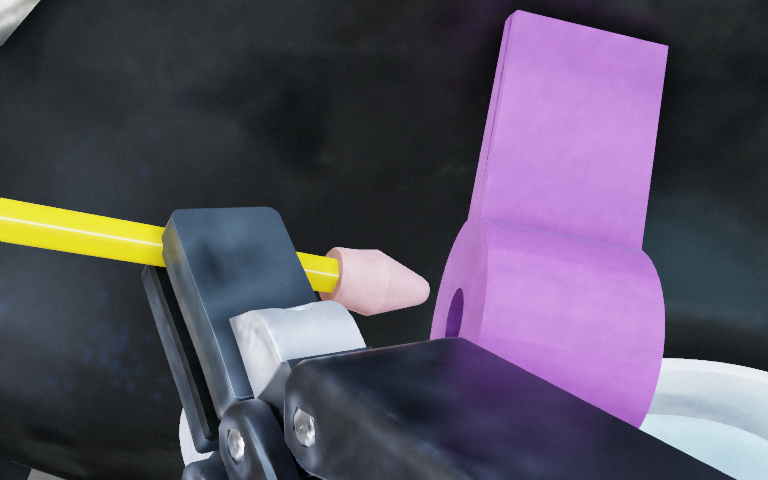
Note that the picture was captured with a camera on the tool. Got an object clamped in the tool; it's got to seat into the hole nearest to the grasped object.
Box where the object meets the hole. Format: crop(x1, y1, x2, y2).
crop(300, 190, 560, 450)
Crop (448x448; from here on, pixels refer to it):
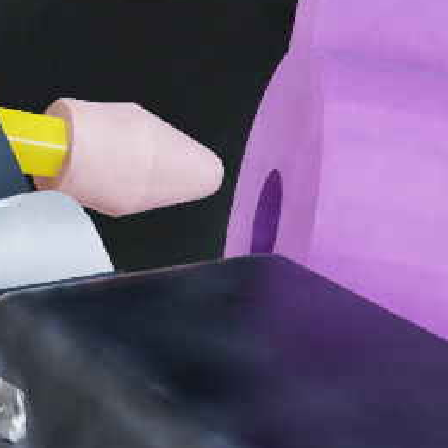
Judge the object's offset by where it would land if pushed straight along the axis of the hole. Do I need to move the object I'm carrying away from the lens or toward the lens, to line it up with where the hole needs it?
I need to move it away from the lens.
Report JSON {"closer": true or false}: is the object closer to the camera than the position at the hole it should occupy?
{"closer": true}
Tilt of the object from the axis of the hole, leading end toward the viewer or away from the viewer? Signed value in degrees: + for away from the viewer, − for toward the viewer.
+22
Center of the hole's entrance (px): [265, 223]
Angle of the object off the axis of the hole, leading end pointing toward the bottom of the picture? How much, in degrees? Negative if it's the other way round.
-1
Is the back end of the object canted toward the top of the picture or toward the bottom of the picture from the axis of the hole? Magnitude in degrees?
Down, 1°
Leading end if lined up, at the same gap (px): [192, 210]
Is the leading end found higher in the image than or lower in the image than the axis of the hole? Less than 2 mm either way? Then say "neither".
Higher
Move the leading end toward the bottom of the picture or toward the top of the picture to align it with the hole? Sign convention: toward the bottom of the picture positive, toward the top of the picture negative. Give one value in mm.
+5
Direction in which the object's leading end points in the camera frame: [0.86, 0.17, 0.48]
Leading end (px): [212, 174]
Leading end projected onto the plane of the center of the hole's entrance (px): [288, 189]
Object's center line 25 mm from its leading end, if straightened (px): [13, 136]
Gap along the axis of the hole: 10 mm
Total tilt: 22°
